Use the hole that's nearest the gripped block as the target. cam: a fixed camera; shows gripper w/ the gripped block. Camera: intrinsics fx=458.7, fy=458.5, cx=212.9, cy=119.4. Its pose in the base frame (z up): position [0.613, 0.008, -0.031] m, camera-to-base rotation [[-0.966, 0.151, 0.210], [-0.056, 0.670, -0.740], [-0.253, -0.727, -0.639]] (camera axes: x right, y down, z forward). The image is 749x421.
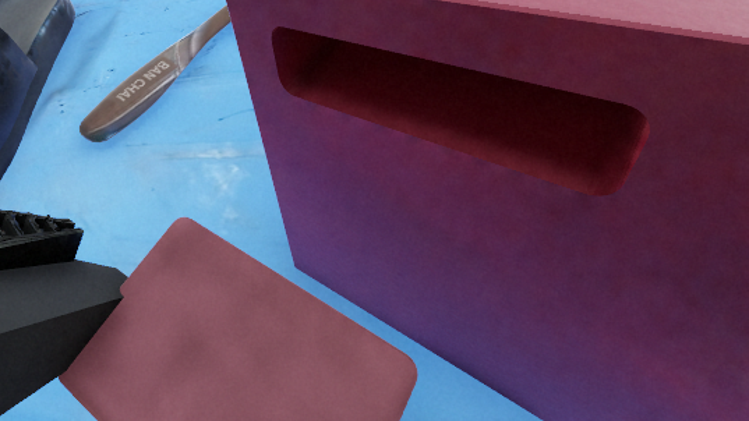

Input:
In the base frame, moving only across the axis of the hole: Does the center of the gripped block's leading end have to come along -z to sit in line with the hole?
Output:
no

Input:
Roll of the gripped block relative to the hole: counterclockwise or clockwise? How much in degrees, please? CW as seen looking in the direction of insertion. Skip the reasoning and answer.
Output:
clockwise, 9°

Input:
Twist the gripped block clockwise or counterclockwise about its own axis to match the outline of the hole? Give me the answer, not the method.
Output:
counterclockwise

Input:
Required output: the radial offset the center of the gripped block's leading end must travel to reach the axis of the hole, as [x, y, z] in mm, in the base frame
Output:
[-8.6, 7.0, 29.6]

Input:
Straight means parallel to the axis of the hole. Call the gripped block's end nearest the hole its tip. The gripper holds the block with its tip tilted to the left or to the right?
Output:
The tip is tilted to the left.

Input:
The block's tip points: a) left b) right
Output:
a

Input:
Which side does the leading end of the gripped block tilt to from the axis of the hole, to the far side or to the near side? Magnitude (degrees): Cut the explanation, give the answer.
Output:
near side, 2°

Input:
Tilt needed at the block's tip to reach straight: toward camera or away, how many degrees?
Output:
Away, 2°

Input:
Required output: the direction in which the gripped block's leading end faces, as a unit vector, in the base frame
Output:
[-0.58, -0.81, 0.06]

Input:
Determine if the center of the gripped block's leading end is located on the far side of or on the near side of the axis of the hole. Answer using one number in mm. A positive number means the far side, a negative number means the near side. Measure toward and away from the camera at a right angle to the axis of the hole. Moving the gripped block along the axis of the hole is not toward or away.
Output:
31.5

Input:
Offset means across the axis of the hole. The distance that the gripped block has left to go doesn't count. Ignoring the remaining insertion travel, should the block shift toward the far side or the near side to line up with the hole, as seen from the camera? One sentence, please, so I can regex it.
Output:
It should shift toward the near side.

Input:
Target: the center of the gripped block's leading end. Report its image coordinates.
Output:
[286, 284]

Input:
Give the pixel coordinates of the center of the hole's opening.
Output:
[413, 99]

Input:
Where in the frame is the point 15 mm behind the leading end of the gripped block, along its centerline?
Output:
[243, 353]

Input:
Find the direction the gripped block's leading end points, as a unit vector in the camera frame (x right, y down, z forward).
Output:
[0.59, -0.68, 0.44]

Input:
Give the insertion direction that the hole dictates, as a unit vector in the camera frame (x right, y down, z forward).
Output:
[0.65, -0.62, 0.44]

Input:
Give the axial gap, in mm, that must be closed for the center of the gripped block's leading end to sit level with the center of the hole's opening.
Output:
28.5 mm

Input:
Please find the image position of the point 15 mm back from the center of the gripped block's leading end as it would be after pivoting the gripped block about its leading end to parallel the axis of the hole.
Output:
[238, 348]

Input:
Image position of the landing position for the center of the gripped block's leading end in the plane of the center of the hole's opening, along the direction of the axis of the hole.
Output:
[360, 185]
